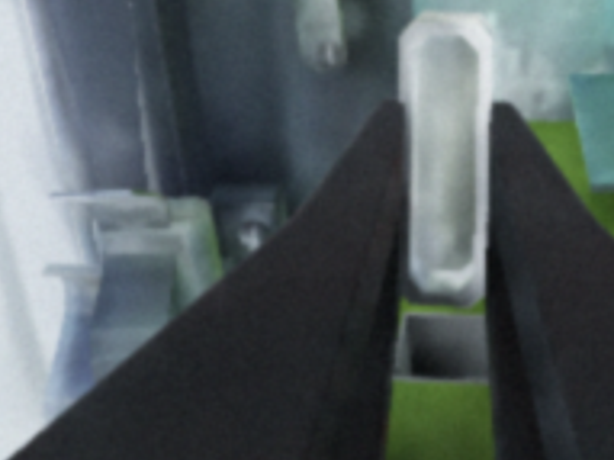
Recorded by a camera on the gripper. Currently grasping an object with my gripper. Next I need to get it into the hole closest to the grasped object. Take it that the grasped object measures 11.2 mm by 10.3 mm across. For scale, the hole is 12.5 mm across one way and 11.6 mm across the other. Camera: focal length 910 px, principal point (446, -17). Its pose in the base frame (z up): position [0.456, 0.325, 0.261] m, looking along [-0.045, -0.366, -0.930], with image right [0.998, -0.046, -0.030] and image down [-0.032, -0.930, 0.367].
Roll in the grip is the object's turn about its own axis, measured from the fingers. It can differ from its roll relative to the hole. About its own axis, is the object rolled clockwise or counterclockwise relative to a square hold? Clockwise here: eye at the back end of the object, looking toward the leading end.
clockwise
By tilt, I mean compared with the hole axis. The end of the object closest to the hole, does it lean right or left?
It leans left.
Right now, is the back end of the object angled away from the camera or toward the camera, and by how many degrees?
Away from the camera, 15 degrees
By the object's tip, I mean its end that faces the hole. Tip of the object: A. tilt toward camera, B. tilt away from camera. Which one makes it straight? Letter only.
B
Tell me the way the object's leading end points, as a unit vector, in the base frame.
[-0.06, -0.96, 0.27]
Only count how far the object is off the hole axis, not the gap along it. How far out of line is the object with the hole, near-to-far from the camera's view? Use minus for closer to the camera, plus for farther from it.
-2.7 mm
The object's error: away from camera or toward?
Toward the camera.
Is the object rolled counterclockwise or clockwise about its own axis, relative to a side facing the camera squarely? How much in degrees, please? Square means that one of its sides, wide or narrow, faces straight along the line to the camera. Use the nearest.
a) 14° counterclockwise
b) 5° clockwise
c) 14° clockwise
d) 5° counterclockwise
b
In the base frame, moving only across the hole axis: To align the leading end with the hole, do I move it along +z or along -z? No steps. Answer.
-z
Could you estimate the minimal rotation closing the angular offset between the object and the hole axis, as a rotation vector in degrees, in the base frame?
[16, 0, 3]
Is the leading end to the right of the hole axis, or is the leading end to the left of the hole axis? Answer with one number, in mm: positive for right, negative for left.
0.1
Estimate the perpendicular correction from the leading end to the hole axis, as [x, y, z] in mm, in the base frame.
[-0.3, 0.0, -2.7]
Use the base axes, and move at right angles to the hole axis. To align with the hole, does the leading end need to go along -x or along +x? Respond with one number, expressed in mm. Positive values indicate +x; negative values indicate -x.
-0.3
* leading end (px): (443, 288)
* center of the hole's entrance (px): (446, 346)
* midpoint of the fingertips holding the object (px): (445, 137)
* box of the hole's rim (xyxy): [395, 315, 494, 380]
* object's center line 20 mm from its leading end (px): (446, 137)
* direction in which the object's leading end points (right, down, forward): [-0.02, 0.99, 0.11]
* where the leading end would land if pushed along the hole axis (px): (448, 361)
